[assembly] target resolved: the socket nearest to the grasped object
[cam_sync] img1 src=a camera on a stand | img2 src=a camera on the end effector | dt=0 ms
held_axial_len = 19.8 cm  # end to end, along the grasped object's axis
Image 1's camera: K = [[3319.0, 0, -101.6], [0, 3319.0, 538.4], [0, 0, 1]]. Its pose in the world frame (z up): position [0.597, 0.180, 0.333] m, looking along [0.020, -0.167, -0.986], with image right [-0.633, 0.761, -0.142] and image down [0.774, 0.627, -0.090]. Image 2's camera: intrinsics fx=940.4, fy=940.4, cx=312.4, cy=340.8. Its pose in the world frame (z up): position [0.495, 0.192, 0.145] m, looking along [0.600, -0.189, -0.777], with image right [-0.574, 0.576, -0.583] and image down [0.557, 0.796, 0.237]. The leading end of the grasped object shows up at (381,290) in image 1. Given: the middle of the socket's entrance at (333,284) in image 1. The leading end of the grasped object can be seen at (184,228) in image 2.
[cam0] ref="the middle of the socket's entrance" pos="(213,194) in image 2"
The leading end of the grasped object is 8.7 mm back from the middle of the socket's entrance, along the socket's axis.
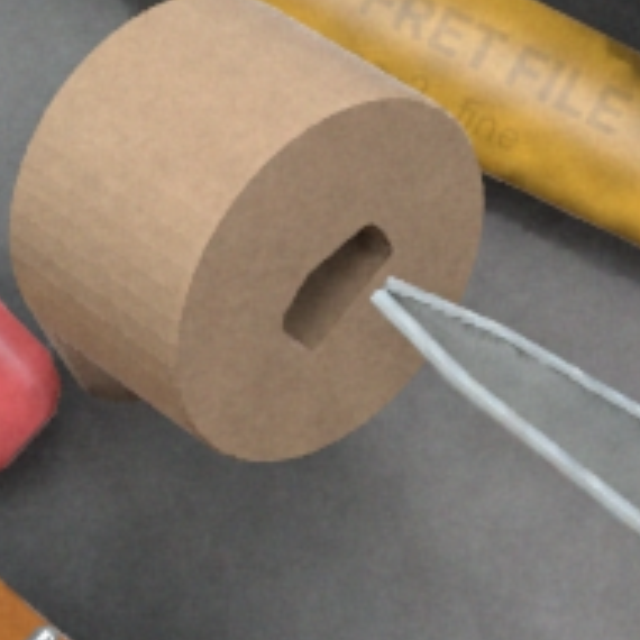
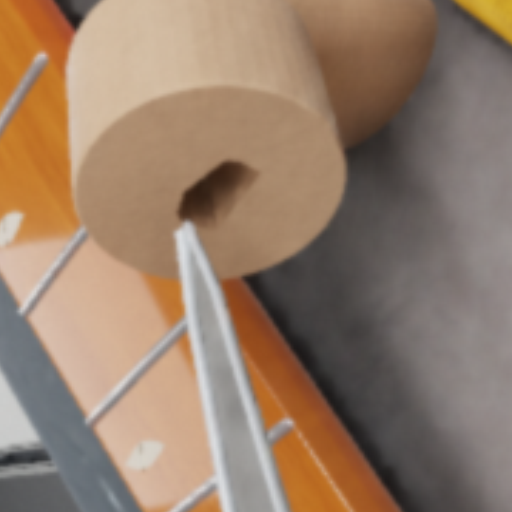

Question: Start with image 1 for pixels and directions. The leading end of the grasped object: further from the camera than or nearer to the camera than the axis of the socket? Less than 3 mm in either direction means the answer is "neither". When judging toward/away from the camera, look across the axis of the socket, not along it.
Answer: Nearer

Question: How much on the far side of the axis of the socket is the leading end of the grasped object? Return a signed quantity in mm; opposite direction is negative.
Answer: -5.5

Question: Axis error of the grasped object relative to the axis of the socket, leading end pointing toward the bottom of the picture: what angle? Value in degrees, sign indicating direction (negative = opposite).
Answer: -1

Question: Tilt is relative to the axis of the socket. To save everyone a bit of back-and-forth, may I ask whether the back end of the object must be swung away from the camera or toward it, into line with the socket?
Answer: Toward

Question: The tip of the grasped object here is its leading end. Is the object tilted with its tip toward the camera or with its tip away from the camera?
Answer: It's tilted 5° with its tip toward the camera.
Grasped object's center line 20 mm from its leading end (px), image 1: (562,414)
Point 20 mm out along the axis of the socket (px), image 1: (499,393)
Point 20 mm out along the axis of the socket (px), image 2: (234,320)
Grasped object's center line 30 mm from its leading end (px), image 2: (237,457)
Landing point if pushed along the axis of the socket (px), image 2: (176,175)
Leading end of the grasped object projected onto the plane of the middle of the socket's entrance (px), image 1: (310,244)

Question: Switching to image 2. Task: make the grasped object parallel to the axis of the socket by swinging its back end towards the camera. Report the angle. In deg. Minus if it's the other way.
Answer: 3

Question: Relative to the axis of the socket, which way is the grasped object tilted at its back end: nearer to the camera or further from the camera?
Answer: Further
